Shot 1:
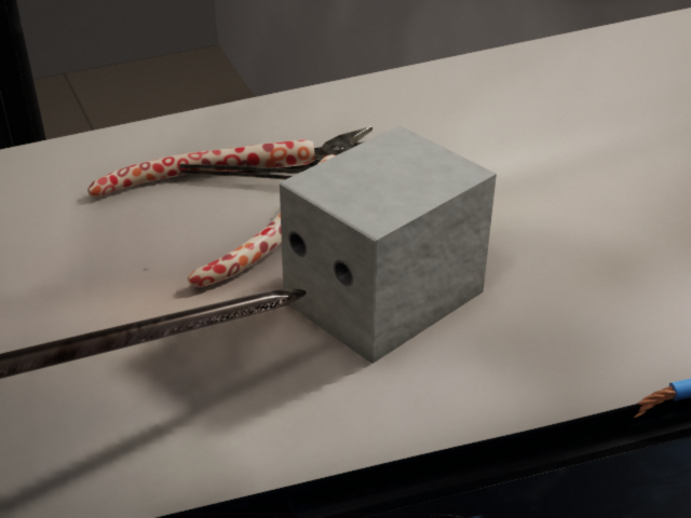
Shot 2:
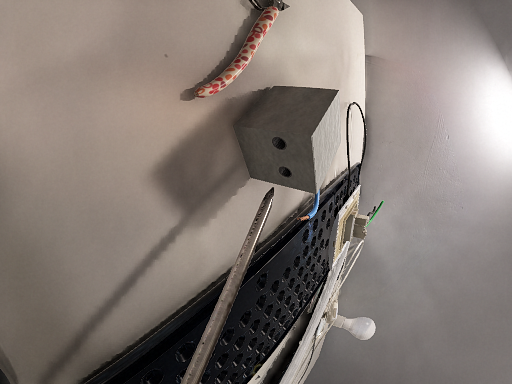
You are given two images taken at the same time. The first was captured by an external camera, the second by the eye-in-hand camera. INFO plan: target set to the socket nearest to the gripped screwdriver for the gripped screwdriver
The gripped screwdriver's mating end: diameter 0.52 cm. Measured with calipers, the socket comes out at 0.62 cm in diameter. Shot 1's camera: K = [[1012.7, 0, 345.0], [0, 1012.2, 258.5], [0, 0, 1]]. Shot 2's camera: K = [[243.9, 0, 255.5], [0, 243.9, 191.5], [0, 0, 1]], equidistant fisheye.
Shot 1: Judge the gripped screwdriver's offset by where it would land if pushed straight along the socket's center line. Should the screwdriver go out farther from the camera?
No

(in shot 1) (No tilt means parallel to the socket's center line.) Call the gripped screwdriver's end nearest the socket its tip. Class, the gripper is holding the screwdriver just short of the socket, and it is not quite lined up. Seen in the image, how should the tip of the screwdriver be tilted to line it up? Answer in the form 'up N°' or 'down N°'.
up 13°

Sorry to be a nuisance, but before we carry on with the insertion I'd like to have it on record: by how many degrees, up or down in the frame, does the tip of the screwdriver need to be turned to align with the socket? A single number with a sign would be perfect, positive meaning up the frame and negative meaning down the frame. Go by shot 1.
+13°

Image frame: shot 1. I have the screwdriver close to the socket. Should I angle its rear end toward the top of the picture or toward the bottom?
Bottom

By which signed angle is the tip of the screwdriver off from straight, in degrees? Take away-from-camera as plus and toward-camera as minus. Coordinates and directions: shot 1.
+5°
